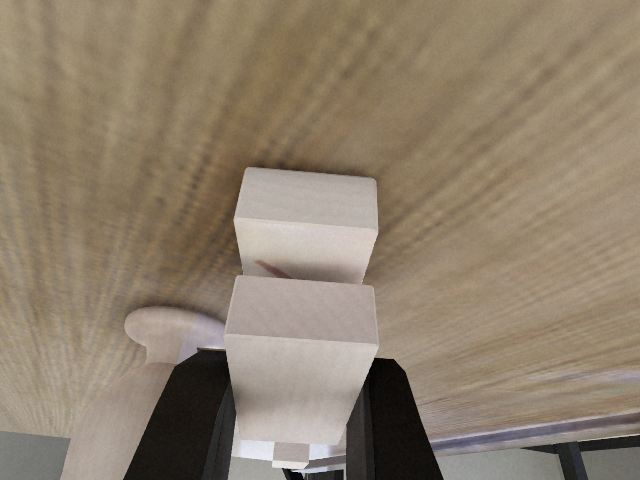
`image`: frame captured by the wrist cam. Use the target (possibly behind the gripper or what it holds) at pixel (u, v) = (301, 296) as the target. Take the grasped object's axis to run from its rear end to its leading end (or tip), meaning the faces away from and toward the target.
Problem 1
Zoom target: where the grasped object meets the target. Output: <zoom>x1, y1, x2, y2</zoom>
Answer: <zoom>170, 110, 490, 430</zoom>
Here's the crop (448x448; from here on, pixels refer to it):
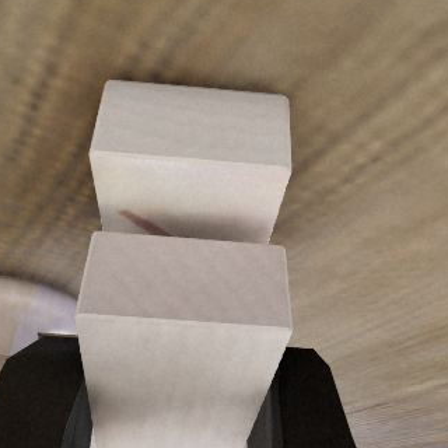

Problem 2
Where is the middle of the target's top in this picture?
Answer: [184, 260]

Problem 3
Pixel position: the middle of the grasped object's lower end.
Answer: [179, 333]

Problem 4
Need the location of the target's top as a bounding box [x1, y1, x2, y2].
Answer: [84, 153, 296, 324]

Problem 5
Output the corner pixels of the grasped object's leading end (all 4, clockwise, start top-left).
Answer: [92, 228], [286, 243], [235, 401], [108, 393]

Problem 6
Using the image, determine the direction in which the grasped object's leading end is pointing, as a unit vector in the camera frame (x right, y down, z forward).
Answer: [0.02, -0.72, 0.69]

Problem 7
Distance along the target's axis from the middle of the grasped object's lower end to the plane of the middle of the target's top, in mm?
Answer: 10.5 mm

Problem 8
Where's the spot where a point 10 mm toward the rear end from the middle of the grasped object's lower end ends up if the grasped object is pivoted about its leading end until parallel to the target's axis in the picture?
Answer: [174, 388]

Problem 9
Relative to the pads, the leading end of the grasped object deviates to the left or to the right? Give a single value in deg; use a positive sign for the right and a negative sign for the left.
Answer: 0

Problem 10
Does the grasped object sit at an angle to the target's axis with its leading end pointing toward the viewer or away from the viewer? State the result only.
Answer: Away

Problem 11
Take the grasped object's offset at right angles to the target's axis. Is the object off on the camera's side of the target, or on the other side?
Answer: the other side

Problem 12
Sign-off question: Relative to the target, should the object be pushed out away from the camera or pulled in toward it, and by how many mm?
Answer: In toward the camera, 9.8 mm

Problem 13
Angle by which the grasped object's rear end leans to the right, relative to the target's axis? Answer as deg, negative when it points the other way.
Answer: 1

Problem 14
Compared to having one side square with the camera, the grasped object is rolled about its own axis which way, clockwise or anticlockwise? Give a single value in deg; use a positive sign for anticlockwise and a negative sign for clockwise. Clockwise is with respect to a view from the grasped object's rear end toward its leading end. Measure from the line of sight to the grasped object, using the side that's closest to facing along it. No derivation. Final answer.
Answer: -1
